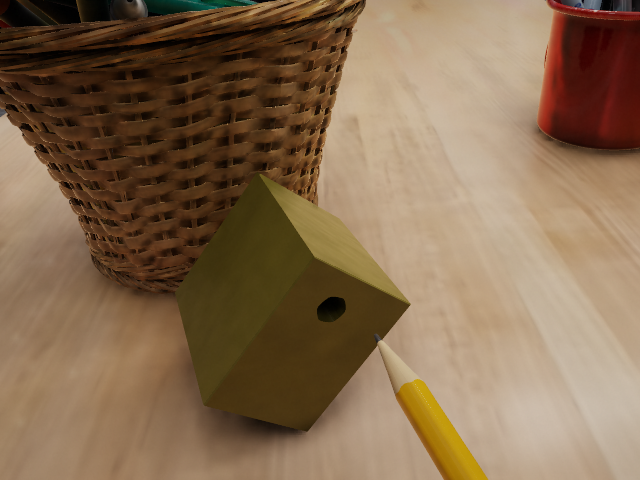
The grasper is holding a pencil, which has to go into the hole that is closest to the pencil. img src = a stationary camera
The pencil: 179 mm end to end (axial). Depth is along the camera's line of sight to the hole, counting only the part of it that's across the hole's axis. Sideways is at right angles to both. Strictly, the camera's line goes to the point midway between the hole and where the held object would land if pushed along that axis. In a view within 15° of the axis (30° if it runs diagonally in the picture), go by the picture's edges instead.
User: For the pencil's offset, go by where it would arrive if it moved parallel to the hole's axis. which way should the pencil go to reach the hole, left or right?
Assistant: left
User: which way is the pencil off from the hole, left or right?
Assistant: right
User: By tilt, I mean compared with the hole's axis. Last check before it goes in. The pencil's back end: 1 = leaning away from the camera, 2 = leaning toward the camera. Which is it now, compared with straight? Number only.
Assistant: 1
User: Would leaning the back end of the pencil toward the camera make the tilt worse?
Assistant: No
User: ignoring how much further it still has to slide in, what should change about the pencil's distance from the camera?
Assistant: make it farther
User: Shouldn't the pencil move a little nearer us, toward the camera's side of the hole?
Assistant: No
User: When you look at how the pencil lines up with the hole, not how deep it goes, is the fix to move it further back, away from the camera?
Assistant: Yes
